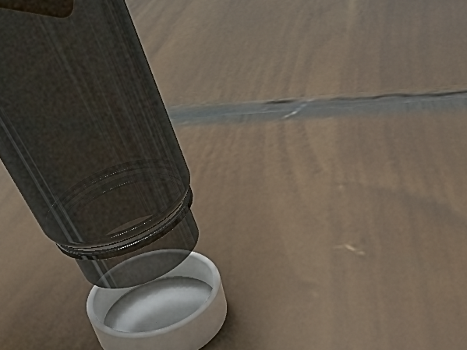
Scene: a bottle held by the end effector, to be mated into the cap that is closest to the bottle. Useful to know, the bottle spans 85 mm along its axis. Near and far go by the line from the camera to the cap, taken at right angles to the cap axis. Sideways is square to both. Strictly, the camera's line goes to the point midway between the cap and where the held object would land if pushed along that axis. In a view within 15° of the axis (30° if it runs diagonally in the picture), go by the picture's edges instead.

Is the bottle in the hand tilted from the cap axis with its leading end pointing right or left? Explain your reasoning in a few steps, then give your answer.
Leading end at x=140, y=248
50 mm back along its center line: x=47, y=53
If it were straight, that would be at x=73, y=48
The difference has a component of 25.9 px left
At about 5.16 px/mm, that's 25.9 / 5.16 = 5.0 mm
Its rear end leans asin(5.0 / 50) = 6° that way, so its leading end points right
Final answer: Right
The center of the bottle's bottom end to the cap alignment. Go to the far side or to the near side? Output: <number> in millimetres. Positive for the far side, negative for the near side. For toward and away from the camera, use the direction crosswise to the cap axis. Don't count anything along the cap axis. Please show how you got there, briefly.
Leading end at x=140, y=248, cap at x=153, y=288
Gap along the axis ≈ 13.2 mm
Pushed straight in, it lands at x=154, y=288
Its miss has a component of 0.4 px to the near side
Scale that way ≈ 2.28 px/mm
Offset = 0.4 / 2.28 = 0.2 mm
Final answer: 0.2
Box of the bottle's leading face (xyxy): [82, 213, 198, 288]
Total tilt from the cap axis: 6 degrees
